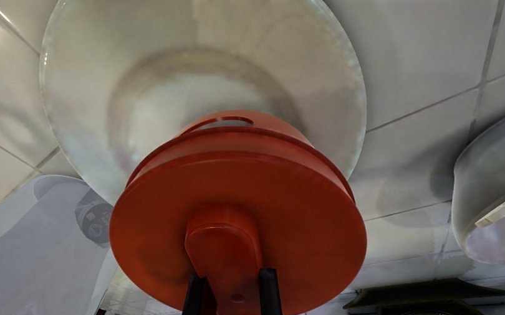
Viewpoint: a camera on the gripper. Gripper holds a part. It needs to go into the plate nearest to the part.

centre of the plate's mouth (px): (207, 170)
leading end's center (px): (238, 196)
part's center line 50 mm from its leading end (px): (235, 250)
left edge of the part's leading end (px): (158, 182)
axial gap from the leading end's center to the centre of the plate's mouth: 14 mm
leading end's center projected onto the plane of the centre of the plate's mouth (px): (239, 184)
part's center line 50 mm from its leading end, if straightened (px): (234, 259)
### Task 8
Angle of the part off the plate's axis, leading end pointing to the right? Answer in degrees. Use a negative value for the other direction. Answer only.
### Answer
1.1
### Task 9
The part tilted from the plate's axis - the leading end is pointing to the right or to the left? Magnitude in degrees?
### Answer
right, 1.1°
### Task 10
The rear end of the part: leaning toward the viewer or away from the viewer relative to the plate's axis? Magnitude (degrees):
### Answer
toward, 10.5°
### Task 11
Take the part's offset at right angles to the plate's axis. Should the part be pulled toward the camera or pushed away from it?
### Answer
pulled
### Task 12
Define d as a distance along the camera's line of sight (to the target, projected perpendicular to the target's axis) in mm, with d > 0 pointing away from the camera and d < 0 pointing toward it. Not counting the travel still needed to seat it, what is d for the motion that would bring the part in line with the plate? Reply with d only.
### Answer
-8
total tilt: 10.6°
